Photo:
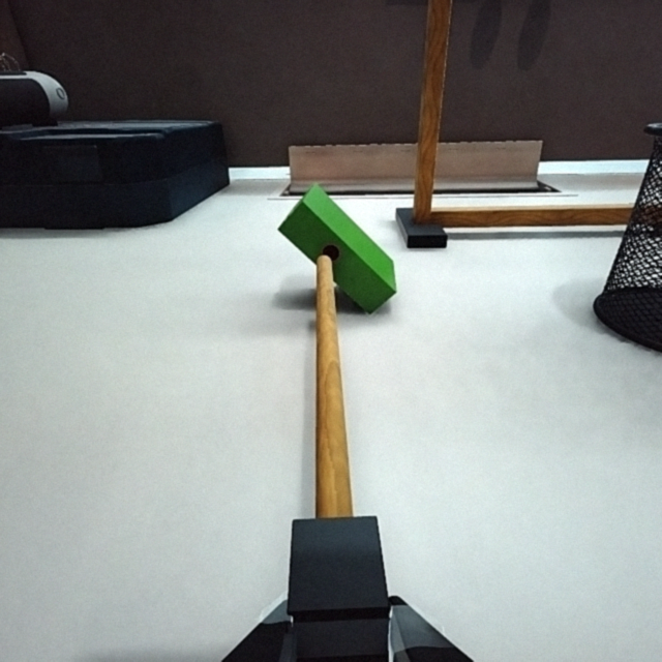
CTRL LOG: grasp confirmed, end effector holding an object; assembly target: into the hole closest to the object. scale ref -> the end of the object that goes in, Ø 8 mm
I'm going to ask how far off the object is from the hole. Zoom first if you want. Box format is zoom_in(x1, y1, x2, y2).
zoom_in(280, 200, 390, 310)
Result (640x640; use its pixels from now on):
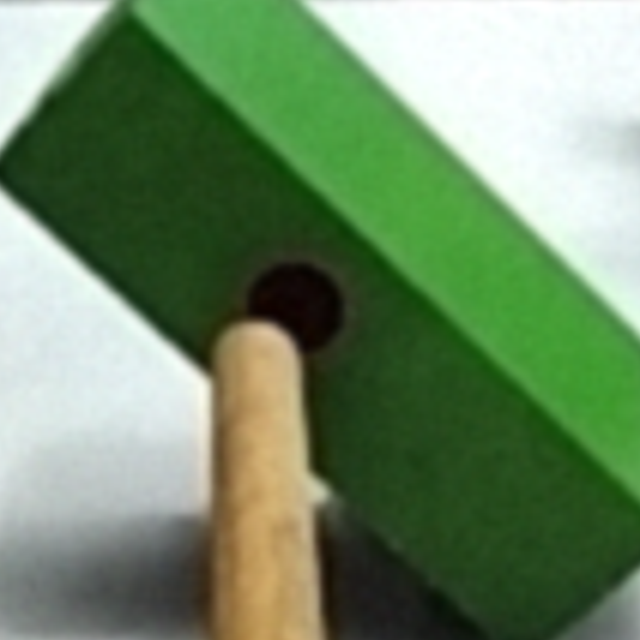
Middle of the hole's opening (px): (295, 309)
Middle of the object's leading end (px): (254, 358)
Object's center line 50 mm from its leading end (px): (264, 600)
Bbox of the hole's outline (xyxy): [246, 261, 344, 355]
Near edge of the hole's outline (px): (308, 263)
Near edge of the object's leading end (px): (266, 318)
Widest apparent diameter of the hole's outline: 99 px
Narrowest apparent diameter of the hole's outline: 93 px
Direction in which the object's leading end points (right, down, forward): [-0.03, -0.51, 0.86]
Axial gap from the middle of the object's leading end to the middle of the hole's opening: 13.9 mm
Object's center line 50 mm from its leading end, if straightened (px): (180, 598)
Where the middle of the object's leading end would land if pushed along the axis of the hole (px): (270, 307)
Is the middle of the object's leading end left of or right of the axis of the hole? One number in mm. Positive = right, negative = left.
-2.4
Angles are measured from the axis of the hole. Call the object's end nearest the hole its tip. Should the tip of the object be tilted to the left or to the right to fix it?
The tip should be tilted to the right.
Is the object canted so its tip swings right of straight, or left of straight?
Left
